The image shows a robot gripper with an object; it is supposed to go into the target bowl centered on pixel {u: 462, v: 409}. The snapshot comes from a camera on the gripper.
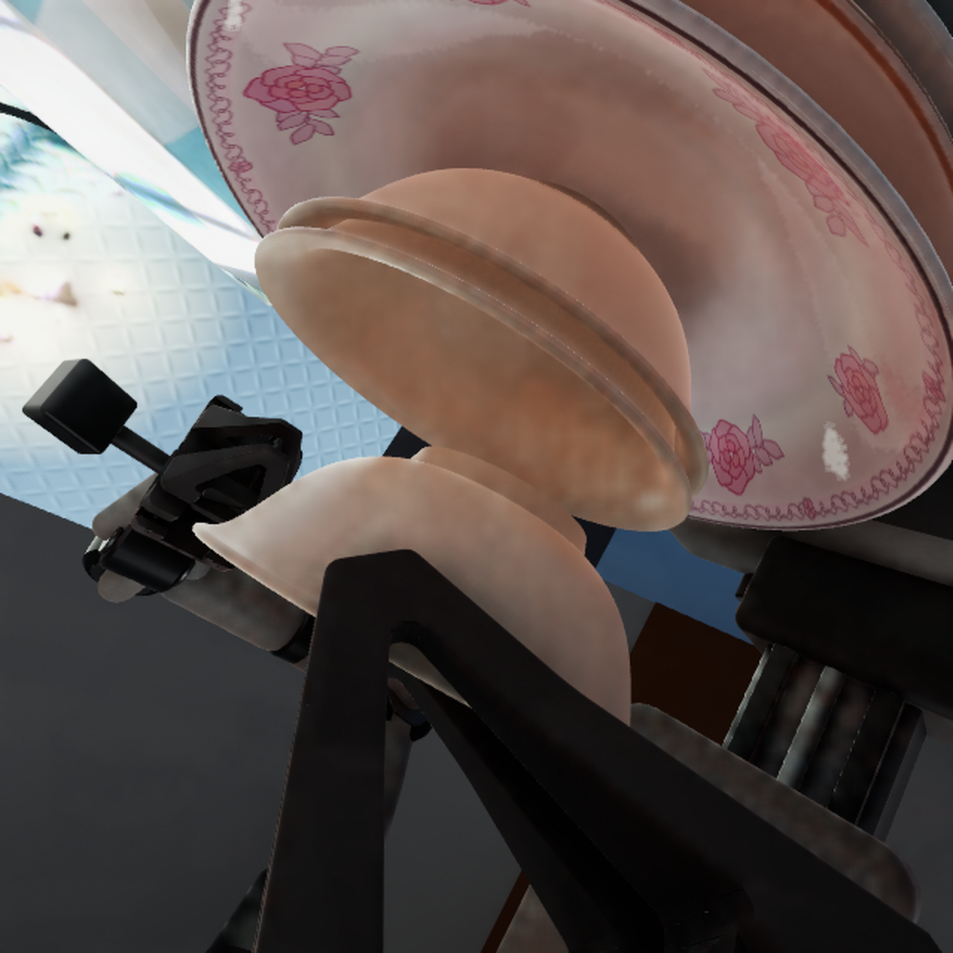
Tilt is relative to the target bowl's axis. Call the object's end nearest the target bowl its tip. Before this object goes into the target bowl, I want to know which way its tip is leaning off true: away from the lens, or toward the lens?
Away from the lens
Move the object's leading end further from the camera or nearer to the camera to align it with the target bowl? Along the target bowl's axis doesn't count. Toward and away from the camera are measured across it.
Nearer
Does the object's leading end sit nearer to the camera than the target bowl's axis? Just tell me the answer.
No
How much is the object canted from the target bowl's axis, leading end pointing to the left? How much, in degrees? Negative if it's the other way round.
1
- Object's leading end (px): [500, 498]
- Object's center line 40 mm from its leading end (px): [422, 639]
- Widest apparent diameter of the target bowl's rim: 465 px
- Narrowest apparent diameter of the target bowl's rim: 132 px
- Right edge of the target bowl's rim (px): [649, 519]
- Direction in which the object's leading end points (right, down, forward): [0.48, -0.84, 0.26]
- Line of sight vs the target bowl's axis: 75°
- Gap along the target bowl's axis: 13 mm
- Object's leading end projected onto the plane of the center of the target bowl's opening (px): [524, 456]
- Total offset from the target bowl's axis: 22 mm
